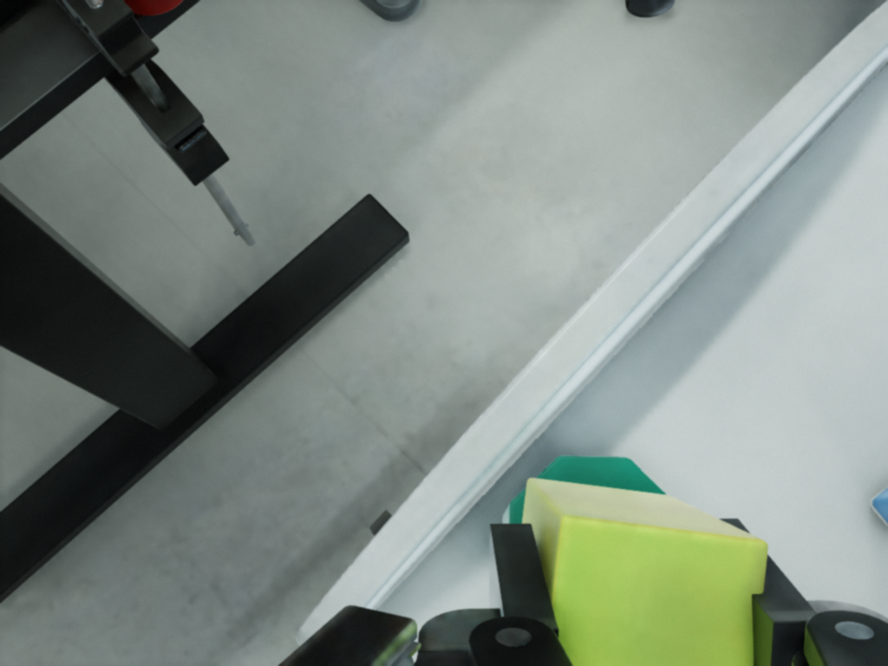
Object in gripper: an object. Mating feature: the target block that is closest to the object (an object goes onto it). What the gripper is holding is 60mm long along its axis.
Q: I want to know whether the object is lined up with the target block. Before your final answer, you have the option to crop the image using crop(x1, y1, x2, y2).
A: crop(380, 286, 760, 666)
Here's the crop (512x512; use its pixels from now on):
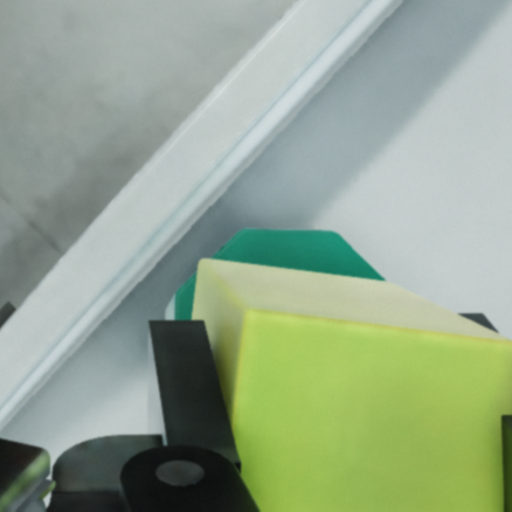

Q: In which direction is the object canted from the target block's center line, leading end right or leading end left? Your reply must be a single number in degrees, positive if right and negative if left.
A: -1

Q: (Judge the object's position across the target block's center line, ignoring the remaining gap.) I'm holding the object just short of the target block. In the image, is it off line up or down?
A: down

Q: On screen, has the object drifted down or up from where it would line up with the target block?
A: Down

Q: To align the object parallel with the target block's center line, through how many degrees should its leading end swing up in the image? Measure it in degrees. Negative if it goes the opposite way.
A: -11

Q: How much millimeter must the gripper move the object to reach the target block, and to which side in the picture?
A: 3 mm to the right

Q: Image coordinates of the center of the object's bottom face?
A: (284, 365)

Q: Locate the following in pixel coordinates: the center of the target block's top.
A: (290, 343)

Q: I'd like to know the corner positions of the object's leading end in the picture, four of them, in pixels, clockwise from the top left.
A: (198, 256), (393, 281), (372, 474), (175, 449)

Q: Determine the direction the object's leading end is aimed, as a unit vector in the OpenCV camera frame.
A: [0.00, 0.06, 1.00]

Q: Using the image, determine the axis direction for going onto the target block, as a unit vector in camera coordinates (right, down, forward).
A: [0.02, 0.25, 0.97]

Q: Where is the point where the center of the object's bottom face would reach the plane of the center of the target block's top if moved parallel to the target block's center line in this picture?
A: (271, 368)
